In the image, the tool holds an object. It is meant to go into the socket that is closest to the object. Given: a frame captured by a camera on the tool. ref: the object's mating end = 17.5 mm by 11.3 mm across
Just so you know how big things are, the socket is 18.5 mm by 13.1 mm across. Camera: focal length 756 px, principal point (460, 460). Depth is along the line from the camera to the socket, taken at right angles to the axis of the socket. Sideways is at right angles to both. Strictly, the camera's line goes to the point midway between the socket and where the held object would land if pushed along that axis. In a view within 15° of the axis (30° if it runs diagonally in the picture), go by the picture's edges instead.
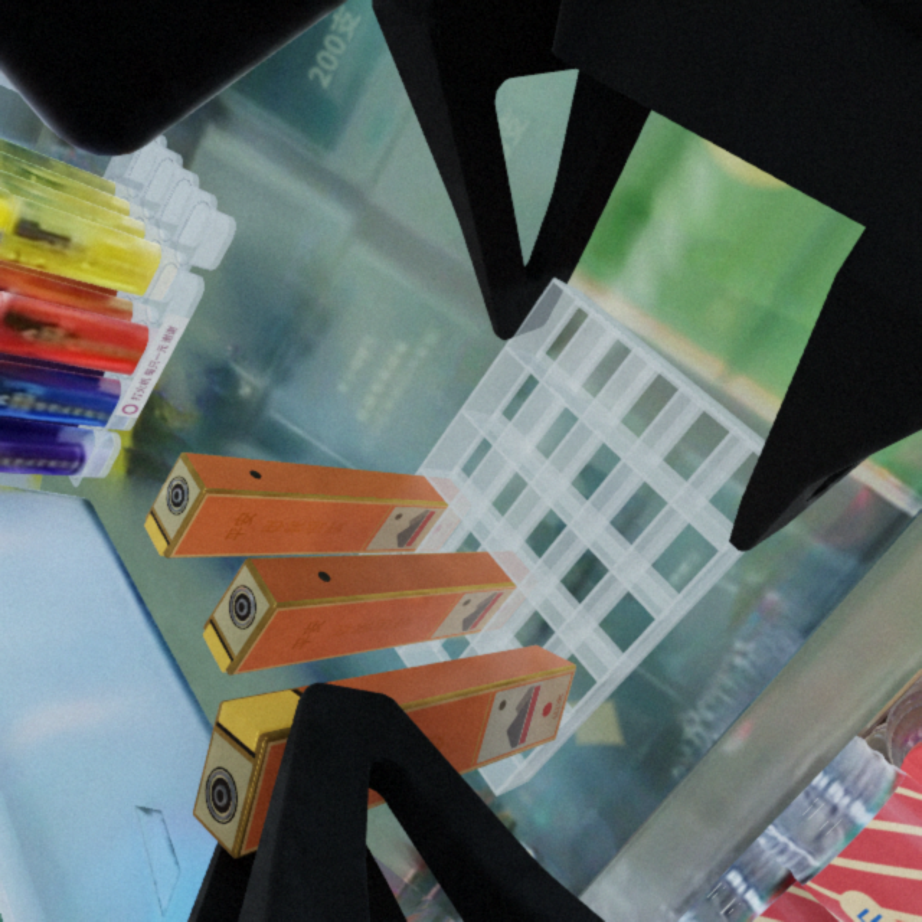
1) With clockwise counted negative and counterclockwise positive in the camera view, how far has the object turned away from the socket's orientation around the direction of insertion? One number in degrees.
+25°
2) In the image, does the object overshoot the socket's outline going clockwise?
No.
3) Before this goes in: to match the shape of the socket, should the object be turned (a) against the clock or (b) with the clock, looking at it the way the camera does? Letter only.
b
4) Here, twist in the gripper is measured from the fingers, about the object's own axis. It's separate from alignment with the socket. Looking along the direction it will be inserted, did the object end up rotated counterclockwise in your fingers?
Yes
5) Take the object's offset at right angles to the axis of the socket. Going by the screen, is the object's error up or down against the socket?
The error is down on the screen.
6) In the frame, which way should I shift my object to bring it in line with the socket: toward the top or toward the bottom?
top
